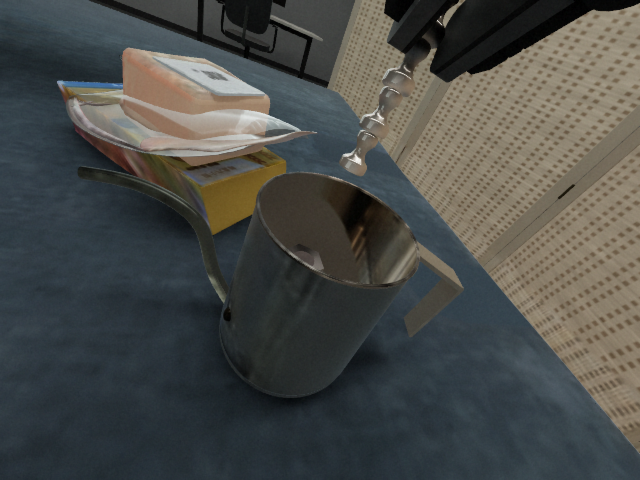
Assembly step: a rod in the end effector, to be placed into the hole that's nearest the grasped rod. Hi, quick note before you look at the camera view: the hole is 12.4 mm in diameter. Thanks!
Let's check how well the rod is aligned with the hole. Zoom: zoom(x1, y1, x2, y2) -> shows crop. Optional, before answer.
zoom(220, 60, 500, 340)
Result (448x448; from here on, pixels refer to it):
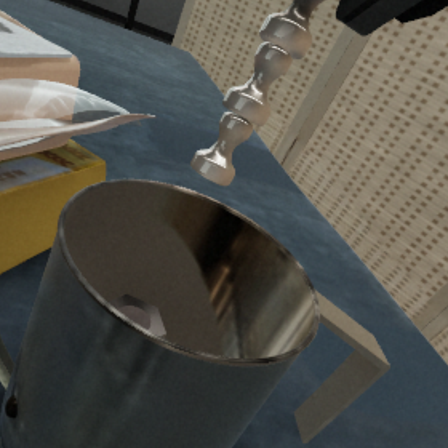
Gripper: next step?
Swing the rod's rear end 5 degrees left and 13 degrees towards the camera, pivoting on its leading end. Shift the rod 0.31 cm left and 0.15 cm towards the camera. Then guide it straight in.
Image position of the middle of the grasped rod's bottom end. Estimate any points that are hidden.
[208, 176]
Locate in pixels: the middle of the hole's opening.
[133, 318]
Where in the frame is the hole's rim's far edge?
[138, 307]
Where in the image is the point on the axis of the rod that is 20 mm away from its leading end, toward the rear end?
[250, 100]
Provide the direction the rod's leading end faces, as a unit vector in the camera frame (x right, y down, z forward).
[-0.45, 0.79, 0.41]
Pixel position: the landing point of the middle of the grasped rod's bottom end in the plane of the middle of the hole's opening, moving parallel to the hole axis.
[143, 319]
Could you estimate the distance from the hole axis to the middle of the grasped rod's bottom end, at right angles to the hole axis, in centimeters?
0.34
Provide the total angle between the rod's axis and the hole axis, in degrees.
14
